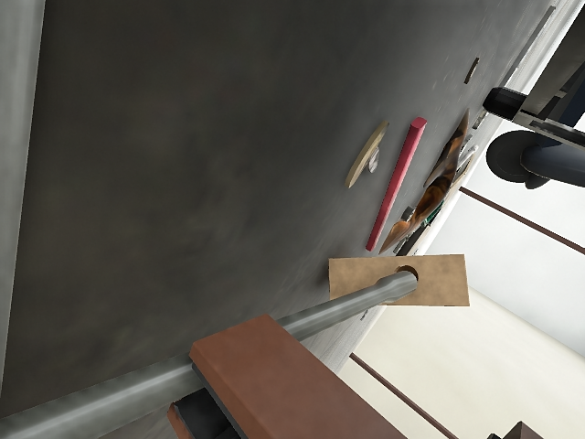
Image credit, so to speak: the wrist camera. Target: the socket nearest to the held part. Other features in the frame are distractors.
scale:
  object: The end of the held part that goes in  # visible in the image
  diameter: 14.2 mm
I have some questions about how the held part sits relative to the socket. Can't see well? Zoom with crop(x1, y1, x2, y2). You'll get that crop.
crop(360, 230, 460, 330)
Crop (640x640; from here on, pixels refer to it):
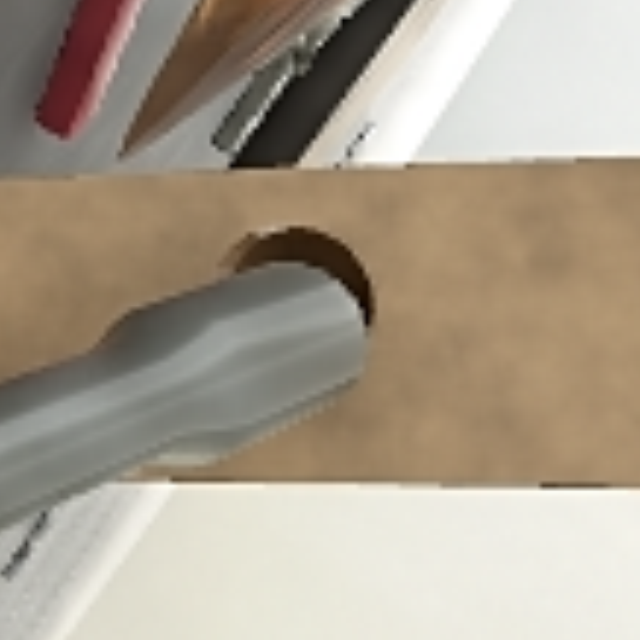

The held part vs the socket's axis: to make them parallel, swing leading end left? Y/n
Yes

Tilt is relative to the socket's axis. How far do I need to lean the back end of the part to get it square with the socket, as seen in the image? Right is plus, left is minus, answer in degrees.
20°

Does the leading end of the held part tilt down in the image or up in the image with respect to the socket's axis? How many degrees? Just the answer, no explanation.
Up, 7°

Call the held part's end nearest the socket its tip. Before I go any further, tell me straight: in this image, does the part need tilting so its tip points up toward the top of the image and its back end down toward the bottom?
No

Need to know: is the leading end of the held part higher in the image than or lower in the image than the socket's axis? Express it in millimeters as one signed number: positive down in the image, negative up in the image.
2.6

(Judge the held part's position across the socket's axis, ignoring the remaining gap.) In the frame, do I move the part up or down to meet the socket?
up

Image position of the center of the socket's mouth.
[291, 302]

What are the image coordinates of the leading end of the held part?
[293, 334]

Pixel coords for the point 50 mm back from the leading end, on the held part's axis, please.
[51, 433]

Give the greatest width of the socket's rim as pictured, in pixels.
167 px

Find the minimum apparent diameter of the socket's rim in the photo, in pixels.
153 px

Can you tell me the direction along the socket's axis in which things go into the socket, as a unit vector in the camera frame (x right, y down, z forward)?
[0.35, 0.15, 0.92]

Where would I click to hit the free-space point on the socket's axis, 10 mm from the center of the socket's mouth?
[288, 304]

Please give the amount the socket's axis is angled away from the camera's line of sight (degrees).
2°

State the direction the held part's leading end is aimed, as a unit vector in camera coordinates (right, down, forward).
[0.65, -0.01, 0.76]

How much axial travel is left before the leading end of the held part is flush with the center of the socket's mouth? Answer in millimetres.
Hard to tell when looking along the axis: about 16 to 41 mm. A look from the side would settle it.

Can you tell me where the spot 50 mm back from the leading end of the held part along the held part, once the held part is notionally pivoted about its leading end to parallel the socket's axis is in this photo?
[275, 357]

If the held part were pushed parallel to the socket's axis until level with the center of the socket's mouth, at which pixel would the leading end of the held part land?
[299, 327]
